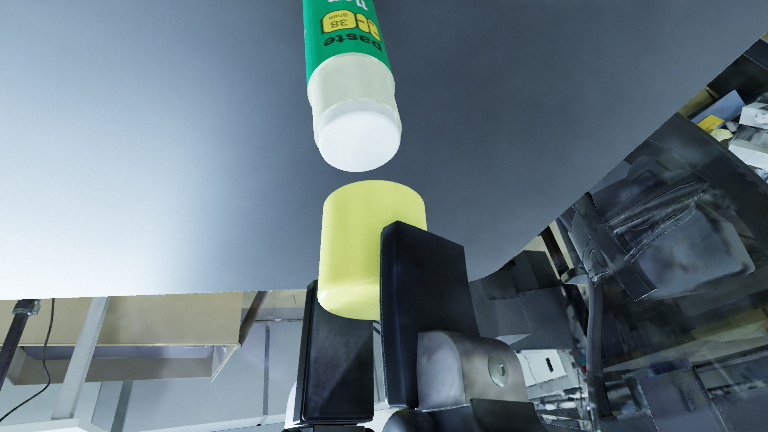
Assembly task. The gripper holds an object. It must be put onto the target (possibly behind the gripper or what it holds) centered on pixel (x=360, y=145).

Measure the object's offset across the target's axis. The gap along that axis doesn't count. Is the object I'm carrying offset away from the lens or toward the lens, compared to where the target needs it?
It's offset away from the lens.
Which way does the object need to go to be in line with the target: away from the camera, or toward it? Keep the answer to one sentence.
It needs to go toward the camera.
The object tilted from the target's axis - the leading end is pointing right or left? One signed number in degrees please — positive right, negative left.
7.0
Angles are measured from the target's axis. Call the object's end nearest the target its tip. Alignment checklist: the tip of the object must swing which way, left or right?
left
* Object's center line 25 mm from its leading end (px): (375, 288)
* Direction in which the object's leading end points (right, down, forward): [-0.03, -0.84, 0.54]
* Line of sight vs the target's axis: 45.0 deg
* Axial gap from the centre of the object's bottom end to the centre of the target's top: 15.7 mm
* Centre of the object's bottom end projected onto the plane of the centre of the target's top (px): (367, 172)
